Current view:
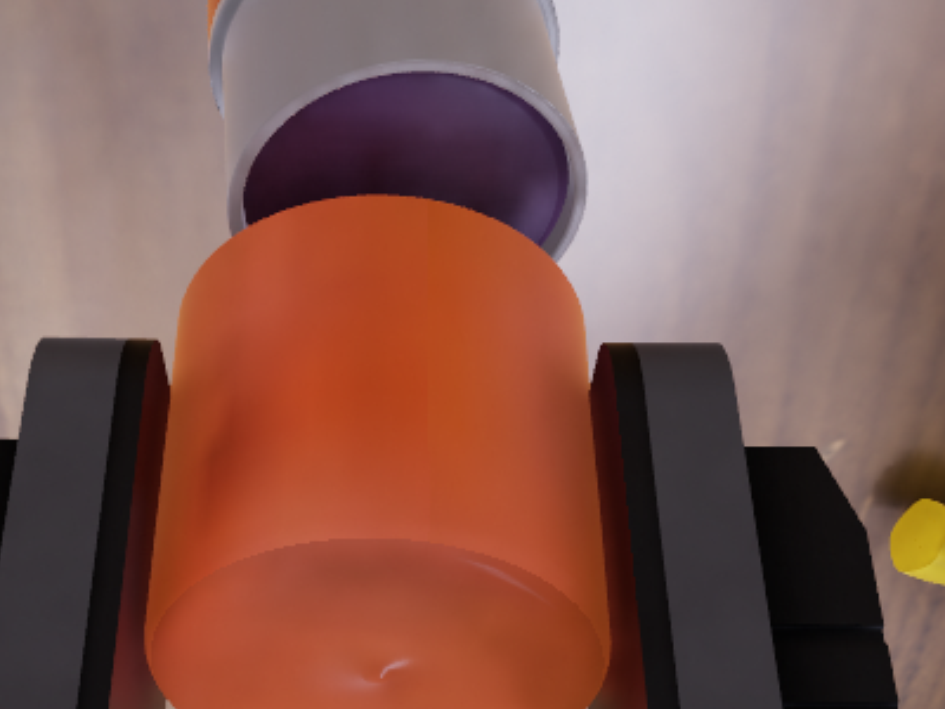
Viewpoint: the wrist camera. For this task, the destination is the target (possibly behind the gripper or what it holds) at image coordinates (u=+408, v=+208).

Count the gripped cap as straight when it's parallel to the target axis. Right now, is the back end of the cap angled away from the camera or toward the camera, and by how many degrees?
Away from the camera, 3 degrees
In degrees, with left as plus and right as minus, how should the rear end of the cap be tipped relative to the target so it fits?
-6°
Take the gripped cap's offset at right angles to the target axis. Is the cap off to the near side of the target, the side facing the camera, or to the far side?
far
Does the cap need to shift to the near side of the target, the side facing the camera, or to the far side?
near
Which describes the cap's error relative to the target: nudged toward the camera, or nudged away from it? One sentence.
It's nudged away from the camera.
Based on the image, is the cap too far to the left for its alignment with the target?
Yes
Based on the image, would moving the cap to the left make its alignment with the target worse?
Yes
